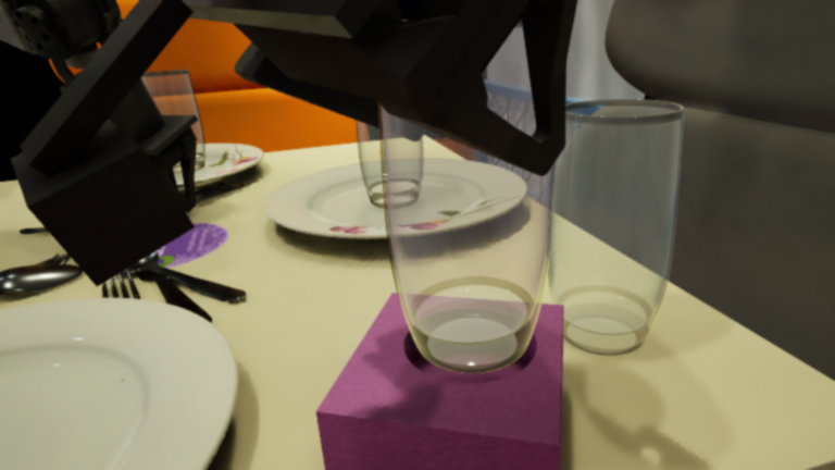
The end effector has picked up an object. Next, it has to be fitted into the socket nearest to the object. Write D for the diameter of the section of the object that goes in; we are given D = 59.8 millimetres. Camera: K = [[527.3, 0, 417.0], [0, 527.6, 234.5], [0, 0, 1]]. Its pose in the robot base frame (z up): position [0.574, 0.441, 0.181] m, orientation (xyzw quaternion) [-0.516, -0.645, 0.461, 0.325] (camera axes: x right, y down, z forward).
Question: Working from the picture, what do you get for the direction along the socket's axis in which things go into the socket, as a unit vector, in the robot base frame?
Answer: [0.00, 0.00, -1.00]

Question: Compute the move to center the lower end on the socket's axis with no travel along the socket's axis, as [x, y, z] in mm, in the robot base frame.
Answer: [-5.6, -2.2, 0.0]

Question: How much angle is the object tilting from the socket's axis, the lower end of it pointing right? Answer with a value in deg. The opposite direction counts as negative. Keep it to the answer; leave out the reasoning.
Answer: 0.7

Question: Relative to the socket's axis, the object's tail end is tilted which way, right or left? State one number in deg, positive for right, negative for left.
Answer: -0.7

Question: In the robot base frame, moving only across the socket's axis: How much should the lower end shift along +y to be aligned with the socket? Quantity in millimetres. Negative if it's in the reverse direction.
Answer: -2

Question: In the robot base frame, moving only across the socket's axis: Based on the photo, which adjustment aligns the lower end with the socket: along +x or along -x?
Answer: -x

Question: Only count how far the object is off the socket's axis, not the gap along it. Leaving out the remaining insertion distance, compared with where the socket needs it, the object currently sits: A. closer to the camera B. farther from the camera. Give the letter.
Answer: A

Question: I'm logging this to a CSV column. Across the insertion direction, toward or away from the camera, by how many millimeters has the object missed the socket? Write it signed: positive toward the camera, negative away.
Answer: 6
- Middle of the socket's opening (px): (469,341)
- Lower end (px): (472,341)
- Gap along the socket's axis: 4 mm
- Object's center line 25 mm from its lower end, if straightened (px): (470,292)
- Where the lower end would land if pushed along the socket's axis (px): (472,348)
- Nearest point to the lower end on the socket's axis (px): (469,334)
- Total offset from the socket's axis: 6 mm
